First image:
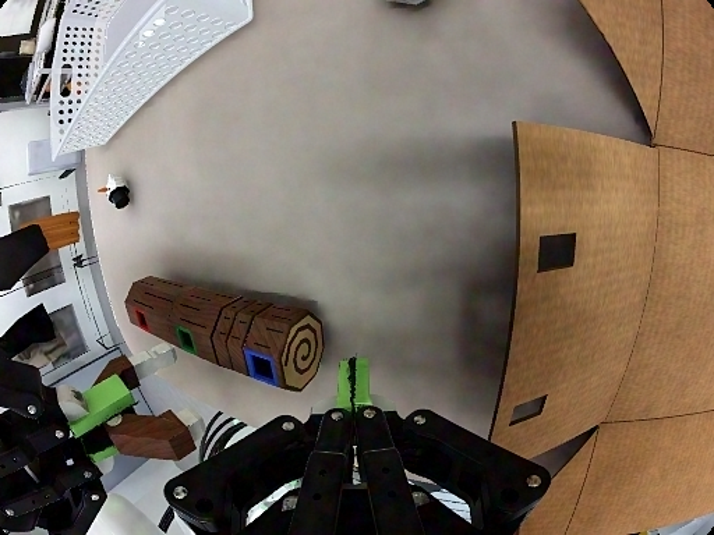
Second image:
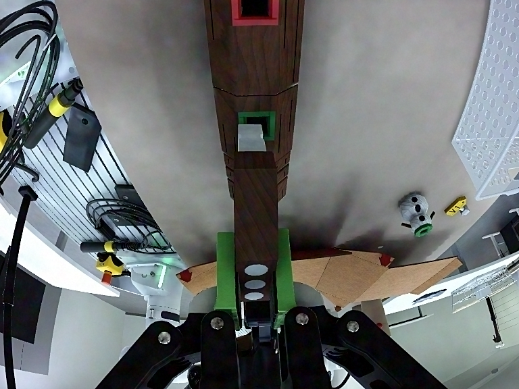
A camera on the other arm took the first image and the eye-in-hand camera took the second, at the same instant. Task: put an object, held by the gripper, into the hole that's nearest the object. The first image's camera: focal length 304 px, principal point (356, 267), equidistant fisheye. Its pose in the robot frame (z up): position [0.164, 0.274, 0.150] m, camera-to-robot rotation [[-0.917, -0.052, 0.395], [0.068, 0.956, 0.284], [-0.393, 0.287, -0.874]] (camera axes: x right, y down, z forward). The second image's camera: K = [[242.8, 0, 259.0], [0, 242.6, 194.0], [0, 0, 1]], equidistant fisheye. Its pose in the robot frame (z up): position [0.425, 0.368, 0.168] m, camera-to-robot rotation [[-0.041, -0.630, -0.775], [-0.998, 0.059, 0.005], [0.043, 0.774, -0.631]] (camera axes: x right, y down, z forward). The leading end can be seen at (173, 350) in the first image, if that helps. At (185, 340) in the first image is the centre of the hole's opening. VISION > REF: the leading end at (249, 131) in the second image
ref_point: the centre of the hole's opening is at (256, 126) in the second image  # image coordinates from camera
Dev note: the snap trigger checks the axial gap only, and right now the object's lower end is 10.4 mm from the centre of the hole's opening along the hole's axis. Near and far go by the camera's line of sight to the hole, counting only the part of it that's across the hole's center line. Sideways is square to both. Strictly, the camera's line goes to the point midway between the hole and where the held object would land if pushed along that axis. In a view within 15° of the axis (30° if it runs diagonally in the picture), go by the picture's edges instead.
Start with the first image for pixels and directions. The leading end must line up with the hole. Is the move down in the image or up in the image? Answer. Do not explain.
up
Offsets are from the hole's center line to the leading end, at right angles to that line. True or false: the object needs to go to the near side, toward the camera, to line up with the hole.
True
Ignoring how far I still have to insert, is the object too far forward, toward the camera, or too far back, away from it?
It's too far back.
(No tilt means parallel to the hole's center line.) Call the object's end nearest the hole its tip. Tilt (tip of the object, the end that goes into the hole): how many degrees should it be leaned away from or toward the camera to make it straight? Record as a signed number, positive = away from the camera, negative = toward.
6°
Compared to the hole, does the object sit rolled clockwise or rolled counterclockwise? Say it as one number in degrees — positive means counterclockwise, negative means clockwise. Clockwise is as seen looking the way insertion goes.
-4
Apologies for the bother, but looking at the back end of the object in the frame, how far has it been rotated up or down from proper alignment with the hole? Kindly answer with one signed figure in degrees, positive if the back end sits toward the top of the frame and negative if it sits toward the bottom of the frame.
+6°
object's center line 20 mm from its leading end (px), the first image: (149, 361)
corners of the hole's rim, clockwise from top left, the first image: (177, 329), (189, 333), (194, 351), (183, 346)
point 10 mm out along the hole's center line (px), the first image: (175, 346)
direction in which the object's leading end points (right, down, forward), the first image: [0.52, -0.24, 0.82]
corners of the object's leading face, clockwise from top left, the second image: (239, 123), (258, 123), (257, 139), (239, 139)
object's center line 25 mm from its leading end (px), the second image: (251, 156)
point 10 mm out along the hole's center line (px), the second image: (257, 137)
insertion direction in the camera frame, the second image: [-0.04, -0.77, 0.63]
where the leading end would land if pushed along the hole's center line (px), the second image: (248, 120)
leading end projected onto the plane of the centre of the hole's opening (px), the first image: (184, 344)
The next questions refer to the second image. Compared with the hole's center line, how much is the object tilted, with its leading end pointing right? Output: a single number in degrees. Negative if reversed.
-2
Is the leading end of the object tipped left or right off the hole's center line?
left
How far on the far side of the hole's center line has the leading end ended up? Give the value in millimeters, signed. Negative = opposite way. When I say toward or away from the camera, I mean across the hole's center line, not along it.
-4.5
